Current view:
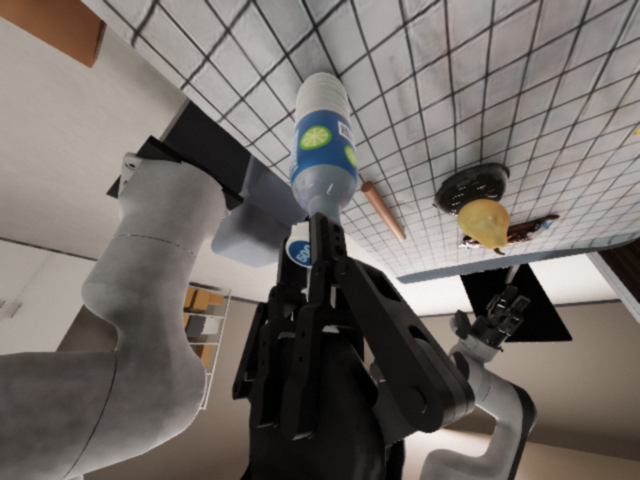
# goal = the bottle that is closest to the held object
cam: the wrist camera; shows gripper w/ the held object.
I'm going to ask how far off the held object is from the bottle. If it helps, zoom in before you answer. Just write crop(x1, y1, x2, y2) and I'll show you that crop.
crop(250, 180, 350, 280)
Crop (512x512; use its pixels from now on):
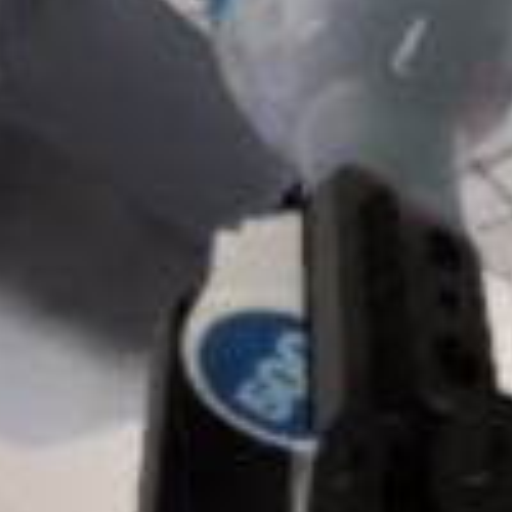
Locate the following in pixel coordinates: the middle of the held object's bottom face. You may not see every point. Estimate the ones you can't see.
(317, 298)
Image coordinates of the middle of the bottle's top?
(383, 230)
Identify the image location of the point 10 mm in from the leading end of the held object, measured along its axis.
(298, 343)
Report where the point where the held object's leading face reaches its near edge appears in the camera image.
(323, 214)
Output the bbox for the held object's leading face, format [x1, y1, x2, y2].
[217, 211, 420, 374]
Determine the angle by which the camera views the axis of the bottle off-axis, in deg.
56°
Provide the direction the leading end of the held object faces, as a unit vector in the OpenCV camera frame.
[0.24, -0.65, 0.72]
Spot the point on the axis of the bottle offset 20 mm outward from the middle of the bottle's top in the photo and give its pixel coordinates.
(385, 345)
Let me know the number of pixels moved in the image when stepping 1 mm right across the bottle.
6.5
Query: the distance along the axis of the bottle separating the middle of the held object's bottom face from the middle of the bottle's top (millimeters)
12.3 mm
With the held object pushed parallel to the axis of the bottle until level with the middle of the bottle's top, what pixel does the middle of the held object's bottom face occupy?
(318, 229)
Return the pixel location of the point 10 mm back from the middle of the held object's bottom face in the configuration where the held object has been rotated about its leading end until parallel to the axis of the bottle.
(316, 358)
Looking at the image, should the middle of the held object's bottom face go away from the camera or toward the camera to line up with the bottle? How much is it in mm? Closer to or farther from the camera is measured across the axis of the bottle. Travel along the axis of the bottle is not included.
away, 0.3 mm
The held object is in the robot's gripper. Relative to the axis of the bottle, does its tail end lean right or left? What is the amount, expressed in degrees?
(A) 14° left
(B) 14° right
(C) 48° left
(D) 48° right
A
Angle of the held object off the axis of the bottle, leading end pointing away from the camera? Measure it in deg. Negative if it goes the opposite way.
18
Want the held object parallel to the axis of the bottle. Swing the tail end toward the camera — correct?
no
